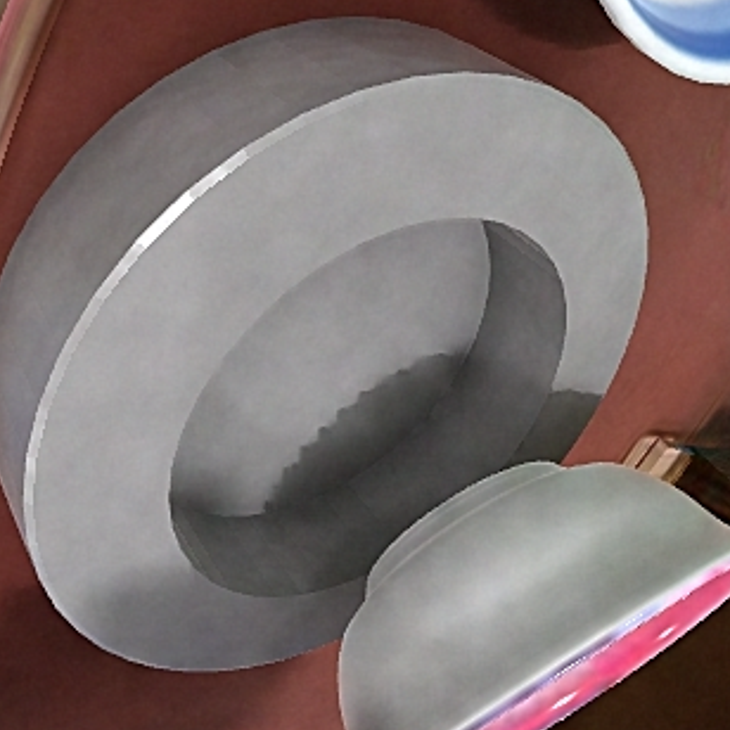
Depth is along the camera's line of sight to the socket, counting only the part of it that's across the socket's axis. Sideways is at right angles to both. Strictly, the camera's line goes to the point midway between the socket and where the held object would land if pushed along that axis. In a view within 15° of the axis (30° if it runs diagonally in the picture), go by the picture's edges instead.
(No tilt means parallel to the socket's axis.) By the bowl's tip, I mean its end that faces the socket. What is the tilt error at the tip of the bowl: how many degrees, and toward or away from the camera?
8° toward the camera
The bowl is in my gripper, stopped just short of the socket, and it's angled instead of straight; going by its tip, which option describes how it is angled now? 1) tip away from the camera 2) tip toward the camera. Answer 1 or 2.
2
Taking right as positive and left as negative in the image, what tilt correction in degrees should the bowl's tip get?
-8°
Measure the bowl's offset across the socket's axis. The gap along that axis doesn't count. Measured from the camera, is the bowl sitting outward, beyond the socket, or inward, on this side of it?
Outward
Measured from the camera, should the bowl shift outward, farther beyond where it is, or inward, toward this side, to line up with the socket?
Inward
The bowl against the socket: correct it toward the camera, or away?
toward the camera
